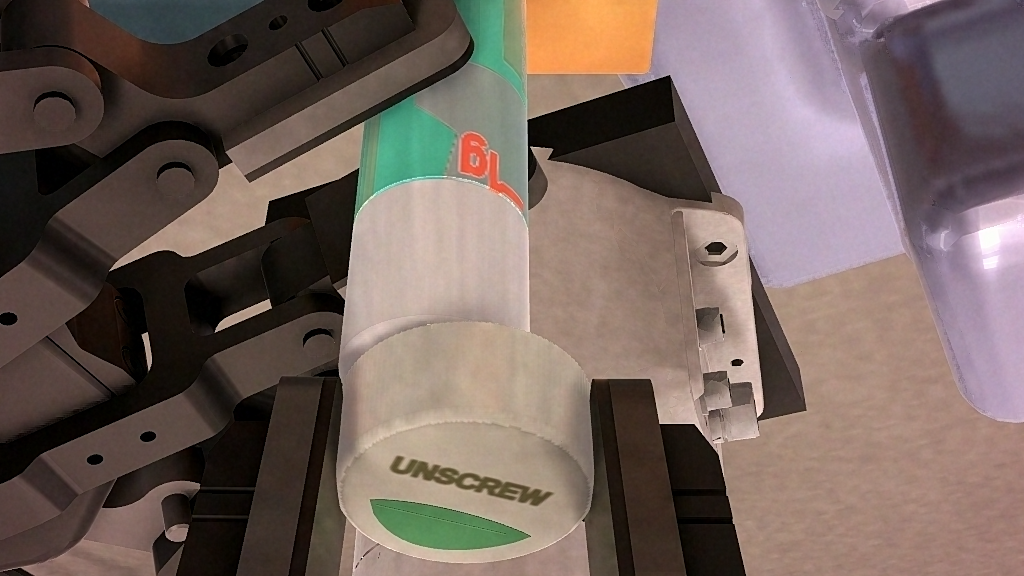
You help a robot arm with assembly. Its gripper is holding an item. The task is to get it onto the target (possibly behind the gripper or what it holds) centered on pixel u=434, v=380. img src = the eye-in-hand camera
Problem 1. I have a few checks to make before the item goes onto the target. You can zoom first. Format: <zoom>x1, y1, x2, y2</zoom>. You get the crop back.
<zoom>230, 110, 680, 560</zoom>
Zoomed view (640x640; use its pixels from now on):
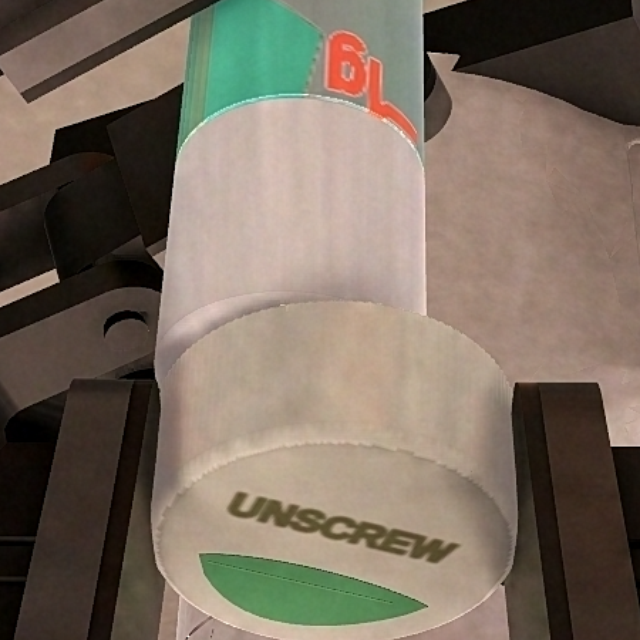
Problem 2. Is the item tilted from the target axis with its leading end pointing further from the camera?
yes
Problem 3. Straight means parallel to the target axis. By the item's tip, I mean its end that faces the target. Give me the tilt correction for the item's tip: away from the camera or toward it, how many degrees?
Toward the camera, 5°
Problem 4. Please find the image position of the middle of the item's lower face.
(337, 418)
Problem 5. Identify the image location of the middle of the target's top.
(290, 384)
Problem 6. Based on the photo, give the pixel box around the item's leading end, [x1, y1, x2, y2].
[156, 299, 515, 521]
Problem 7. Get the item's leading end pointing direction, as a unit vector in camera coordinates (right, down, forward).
[-0.01, -0.72, 0.69]
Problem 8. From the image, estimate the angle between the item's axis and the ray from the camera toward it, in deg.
52
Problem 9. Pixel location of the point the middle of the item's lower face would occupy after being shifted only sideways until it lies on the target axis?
(288, 417)
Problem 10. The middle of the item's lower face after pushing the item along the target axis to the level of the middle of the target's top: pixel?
(338, 386)
